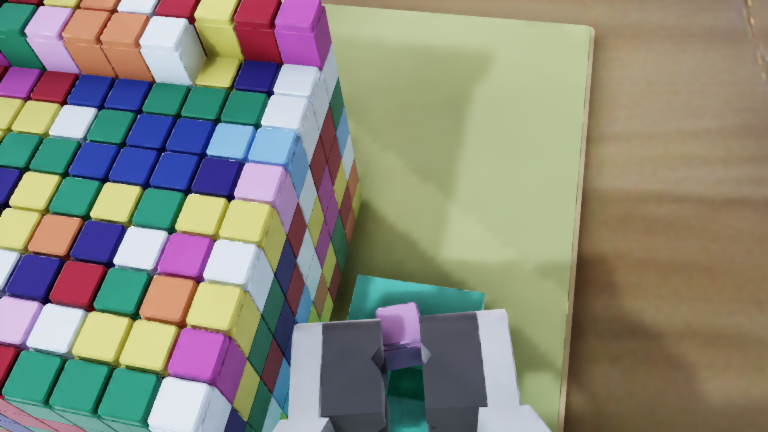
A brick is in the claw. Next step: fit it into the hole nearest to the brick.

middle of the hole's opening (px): [406, 376]
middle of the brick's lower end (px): [403, 348]
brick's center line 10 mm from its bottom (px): [399, 326]
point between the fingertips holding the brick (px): [401, 324]
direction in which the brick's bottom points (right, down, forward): [0.08, 0.54, 0.84]
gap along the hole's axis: 7 mm
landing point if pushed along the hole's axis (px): [405, 361]
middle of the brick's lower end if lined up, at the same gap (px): [404, 363]
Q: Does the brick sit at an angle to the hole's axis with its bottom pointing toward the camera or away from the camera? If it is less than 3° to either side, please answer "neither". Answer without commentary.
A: neither
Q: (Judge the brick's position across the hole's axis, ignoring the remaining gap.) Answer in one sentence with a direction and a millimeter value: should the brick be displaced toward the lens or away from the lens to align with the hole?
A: It should be displaced 3 mm toward the lens.
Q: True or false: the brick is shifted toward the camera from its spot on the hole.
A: False
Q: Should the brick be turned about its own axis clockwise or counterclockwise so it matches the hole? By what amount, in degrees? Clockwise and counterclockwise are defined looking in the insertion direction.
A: 20.7° clockwise
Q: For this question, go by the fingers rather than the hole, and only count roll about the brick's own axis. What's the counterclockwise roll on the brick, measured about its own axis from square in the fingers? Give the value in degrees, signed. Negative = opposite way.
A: 7.2
